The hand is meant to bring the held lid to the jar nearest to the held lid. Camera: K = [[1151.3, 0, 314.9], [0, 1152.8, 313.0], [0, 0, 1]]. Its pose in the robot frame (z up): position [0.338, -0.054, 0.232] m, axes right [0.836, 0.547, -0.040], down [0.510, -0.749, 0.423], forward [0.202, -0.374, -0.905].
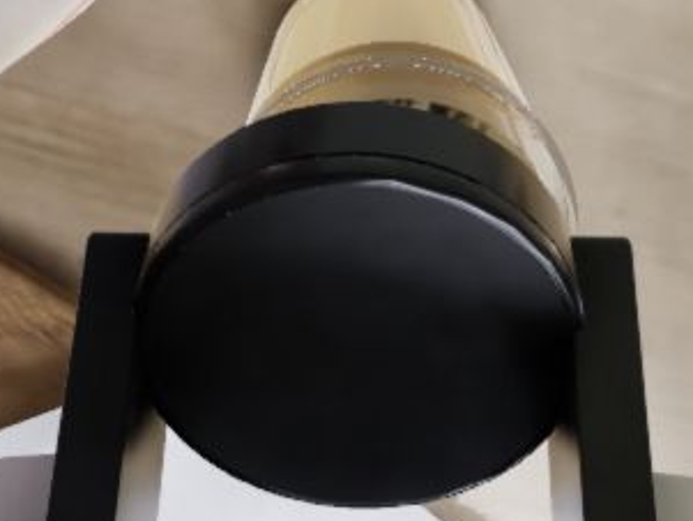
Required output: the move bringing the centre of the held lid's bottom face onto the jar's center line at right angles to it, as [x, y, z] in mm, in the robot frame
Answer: [3.7, 2.2, 0.0]

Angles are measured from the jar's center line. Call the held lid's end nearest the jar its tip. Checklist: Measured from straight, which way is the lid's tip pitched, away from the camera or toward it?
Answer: The tip is pitched 15.1° toward the camera.

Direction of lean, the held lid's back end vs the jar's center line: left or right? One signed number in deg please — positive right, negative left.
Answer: -2.4

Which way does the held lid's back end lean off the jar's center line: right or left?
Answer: Left

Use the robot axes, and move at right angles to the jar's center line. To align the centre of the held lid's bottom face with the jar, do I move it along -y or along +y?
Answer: +y

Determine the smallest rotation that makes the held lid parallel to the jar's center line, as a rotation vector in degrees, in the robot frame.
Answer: [-14, -7, 0]

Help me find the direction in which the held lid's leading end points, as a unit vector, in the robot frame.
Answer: [-0.12, 0.24, -0.96]

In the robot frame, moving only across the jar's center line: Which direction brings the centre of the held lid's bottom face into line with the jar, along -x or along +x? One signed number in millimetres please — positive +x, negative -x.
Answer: 4

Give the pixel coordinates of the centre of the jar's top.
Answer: [394, 262]

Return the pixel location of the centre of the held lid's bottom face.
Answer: [359, 288]

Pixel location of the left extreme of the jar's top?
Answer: [212, 267]

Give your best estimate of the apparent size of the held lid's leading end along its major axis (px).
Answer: 429 px

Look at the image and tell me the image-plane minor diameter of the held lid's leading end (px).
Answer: 335 px

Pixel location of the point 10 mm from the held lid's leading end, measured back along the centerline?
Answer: [356, 344]

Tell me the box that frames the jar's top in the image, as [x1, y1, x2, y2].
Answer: [213, 81, 580, 420]

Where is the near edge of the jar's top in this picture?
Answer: [391, 80]

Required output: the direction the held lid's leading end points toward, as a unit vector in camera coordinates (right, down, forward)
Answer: [0.07, -0.65, 0.76]

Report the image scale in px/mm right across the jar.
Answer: 8.0

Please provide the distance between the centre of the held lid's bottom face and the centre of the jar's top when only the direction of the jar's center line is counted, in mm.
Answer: 9 mm

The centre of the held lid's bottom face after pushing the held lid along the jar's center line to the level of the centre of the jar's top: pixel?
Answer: [360, 260]

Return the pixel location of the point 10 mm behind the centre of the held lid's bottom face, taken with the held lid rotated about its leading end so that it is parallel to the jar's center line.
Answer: [359, 325]
